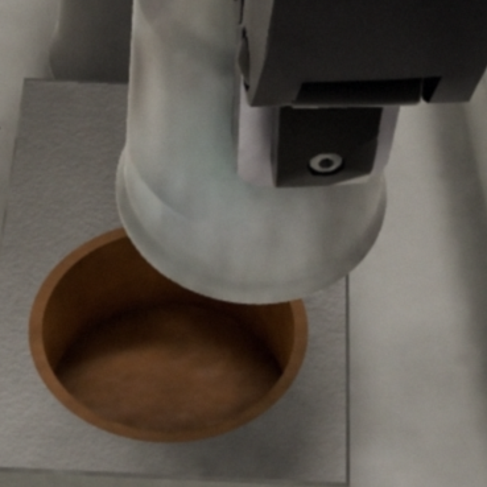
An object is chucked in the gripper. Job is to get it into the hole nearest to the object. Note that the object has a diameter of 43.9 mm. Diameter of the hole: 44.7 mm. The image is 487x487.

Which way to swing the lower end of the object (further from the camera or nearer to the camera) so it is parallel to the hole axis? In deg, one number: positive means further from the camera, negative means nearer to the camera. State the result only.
-4.6
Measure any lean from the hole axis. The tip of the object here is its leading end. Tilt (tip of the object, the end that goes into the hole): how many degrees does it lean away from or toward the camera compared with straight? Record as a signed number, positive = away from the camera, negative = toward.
4.6°
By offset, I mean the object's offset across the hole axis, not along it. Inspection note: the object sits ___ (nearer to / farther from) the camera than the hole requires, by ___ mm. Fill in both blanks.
Farther from, 1 mm
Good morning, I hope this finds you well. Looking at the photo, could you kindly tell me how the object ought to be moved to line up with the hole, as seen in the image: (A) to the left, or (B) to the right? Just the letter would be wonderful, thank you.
A
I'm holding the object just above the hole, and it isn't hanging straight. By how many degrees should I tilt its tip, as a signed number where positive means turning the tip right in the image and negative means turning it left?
1.9°
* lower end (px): (250, 195)
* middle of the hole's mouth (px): (168, 326)
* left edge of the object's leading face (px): (115, 189)
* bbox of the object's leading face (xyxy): [116, 92, 384, 306]
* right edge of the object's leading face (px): (384, 201)
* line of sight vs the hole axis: 37.6 deg
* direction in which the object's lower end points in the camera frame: [-0.05, 0.55, 0.83]
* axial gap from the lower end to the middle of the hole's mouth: 34 mm
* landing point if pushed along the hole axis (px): (244, 322)
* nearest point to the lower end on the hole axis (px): (168, 199)
